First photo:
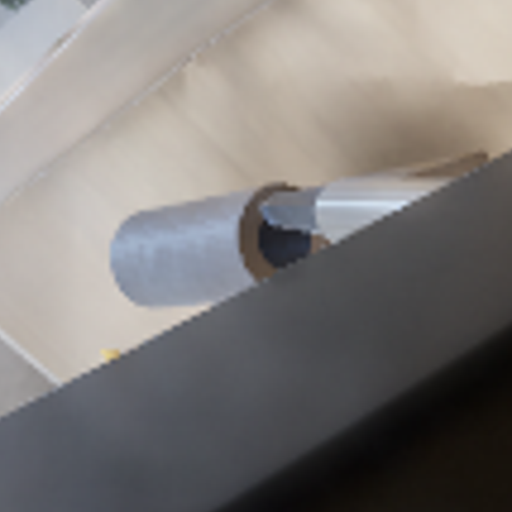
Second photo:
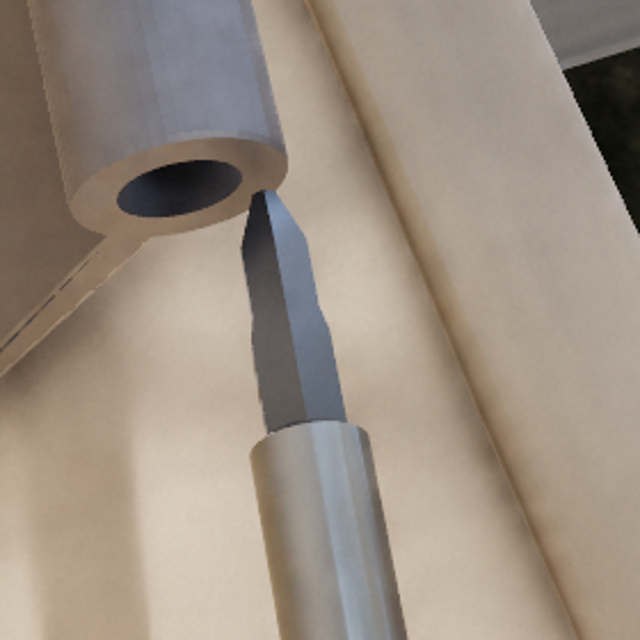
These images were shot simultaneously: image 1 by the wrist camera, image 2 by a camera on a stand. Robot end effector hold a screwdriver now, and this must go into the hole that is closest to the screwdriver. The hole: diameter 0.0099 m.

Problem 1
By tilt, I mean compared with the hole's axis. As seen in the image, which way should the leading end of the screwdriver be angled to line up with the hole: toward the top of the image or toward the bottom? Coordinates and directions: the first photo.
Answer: bottom
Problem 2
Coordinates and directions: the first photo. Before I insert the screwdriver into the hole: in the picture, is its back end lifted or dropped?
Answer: Dropped
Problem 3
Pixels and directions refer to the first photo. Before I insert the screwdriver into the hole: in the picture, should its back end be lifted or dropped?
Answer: Lifted
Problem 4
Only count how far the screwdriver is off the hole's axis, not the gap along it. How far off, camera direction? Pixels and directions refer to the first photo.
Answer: 3.8 mm too close to the camera.
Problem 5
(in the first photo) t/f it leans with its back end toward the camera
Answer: true
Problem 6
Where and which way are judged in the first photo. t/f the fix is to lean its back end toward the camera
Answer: false
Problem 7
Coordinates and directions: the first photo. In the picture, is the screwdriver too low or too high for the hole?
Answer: It's too high in the picture.
